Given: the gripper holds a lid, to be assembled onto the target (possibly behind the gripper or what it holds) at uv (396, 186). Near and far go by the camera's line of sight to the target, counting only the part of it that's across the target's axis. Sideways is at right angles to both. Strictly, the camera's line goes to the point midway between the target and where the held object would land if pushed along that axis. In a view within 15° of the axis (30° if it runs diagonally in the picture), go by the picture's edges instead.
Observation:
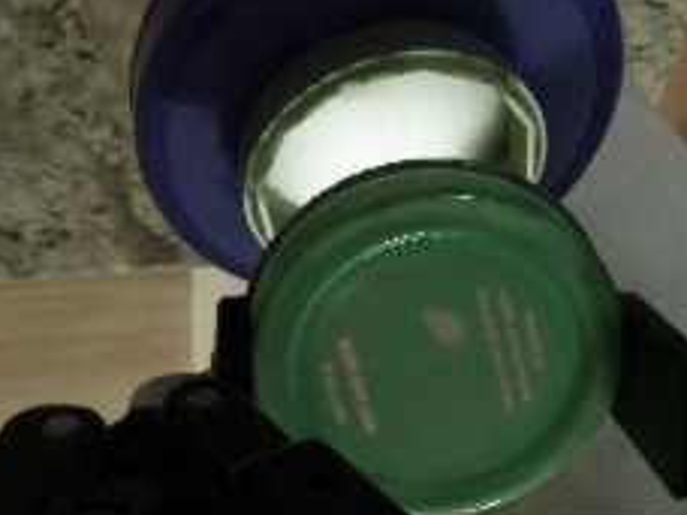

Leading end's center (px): (422, 328)
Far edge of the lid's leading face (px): (475, 468)
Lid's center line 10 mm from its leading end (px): (432, 355)
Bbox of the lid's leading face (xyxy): [240, 155, 605, 478]
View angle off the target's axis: 44°
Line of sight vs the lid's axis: 32°
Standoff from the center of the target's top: 31.1 mm
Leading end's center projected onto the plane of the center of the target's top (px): (385, 221)
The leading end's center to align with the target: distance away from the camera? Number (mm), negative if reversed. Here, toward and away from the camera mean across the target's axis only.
-9.4
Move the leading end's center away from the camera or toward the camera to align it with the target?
Toward
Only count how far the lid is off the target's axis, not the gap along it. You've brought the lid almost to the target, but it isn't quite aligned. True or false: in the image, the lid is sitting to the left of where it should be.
True
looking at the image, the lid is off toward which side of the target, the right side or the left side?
the left side
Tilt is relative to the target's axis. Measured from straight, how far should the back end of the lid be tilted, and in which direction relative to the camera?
23°, away from the camera
